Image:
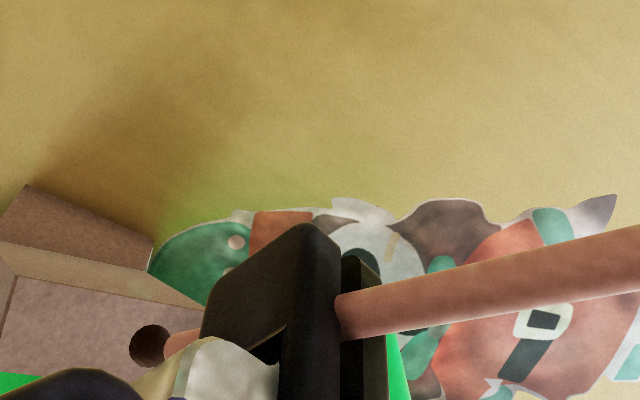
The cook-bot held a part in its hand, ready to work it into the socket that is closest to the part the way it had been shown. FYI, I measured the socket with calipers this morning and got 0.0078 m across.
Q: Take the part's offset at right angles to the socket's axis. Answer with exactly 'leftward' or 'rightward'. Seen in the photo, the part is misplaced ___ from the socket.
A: rightward
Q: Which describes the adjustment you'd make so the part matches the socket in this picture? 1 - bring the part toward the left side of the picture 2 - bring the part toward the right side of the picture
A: 1
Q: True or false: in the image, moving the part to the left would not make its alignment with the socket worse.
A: True
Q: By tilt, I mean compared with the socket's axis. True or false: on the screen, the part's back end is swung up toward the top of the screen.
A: True
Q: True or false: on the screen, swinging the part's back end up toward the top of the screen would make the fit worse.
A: True
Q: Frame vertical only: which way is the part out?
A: Toward the top
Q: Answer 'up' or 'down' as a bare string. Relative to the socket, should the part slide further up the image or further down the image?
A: down
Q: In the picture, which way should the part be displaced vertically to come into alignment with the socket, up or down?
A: Down
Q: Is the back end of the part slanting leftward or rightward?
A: It slants rightward.
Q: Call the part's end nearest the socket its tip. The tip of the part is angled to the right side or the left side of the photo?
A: It is angled to the left side.
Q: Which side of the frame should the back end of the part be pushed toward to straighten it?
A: Left
